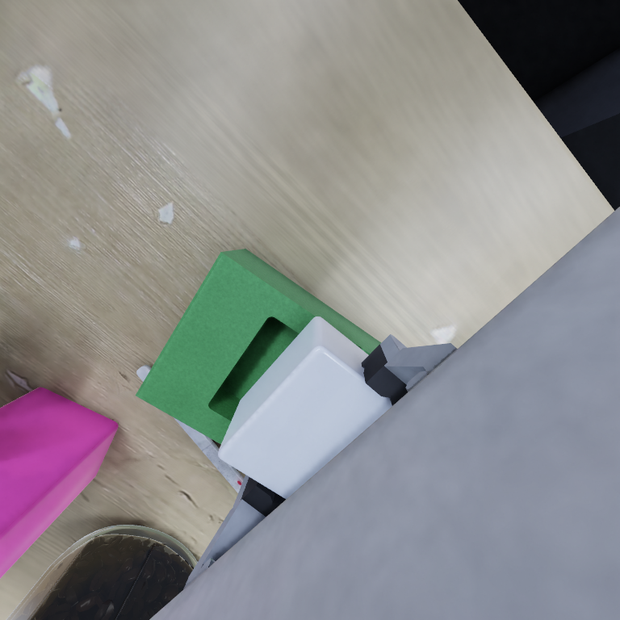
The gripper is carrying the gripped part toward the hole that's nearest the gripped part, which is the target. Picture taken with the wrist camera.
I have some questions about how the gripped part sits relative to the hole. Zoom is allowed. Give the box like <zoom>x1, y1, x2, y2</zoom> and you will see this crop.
<zoom>130, 200, 510, 580</zoom>
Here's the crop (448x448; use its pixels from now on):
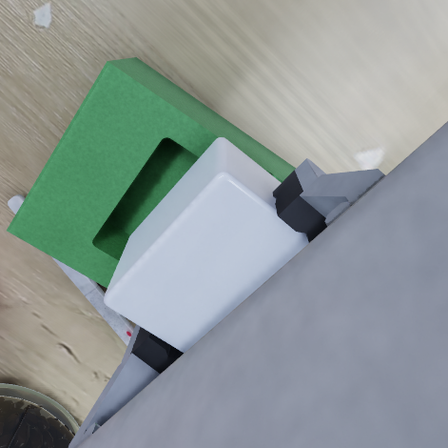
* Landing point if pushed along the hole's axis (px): (228, 222)
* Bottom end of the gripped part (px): (228, 231)
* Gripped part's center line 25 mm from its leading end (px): (232, 282)
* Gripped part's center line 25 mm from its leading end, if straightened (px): (231, 279)
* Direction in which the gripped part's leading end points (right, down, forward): [0.01, -0.30, 0.95]
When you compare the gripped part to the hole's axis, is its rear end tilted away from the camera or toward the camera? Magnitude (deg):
Away, 2.6 deg
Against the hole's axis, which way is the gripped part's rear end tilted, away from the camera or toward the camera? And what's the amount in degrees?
Away, 2.6 deg
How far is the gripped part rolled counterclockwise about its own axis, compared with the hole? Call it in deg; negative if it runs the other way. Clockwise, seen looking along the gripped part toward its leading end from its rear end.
-4.8
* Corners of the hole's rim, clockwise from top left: (165, 134), (286, 215), (204, 310), (89, 243)
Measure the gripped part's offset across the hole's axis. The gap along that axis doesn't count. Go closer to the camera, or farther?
Farther.
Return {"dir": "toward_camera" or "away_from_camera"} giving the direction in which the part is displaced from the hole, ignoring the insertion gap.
{"dir": "toward_camera"}
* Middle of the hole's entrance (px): (186, 229)
